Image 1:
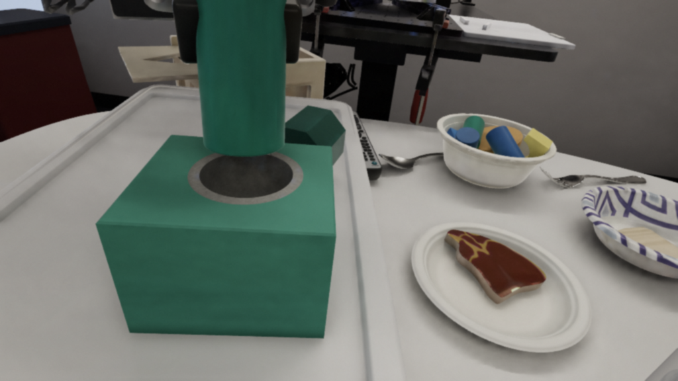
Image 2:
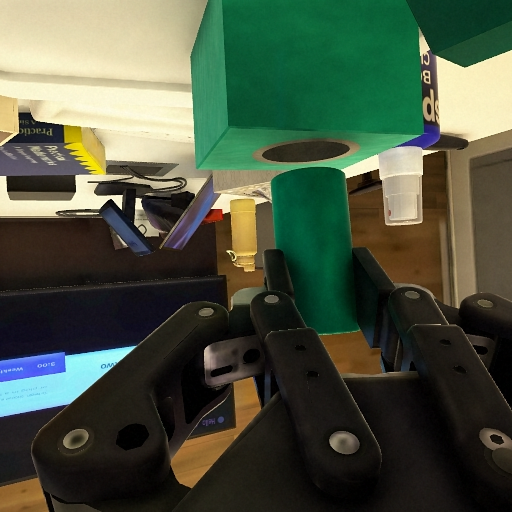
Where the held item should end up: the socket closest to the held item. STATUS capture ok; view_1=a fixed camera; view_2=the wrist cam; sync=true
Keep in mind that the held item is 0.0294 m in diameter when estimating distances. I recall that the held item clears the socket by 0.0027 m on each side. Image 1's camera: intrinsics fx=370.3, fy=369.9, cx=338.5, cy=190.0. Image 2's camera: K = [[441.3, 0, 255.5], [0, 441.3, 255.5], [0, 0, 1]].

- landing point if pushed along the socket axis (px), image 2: (306, 151)
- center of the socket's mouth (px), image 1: (247, 172)
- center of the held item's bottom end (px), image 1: (245, 143)

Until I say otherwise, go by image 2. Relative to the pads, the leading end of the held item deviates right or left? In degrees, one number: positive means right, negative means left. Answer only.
-2

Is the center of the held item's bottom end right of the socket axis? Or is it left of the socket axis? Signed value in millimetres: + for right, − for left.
0
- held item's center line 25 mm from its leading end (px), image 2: (312, 241)
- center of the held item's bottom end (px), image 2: (307, 178)
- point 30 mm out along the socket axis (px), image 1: (244, 96)

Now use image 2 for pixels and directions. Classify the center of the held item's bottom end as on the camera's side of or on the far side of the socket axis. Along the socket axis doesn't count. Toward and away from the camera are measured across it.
camera's side

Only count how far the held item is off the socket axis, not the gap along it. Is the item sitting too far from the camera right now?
No
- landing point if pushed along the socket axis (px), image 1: (246, 168)

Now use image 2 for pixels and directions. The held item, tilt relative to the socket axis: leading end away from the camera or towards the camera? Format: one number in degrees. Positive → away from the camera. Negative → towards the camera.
7

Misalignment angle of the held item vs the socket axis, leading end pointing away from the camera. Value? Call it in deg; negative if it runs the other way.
7

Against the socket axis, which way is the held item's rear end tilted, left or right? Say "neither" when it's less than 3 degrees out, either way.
neither

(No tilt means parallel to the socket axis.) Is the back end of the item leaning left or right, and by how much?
Right, 2°
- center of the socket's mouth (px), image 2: (305, 152)
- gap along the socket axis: 11 mm
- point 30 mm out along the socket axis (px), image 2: (309, 227)
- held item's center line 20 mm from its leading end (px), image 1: (243, 89)
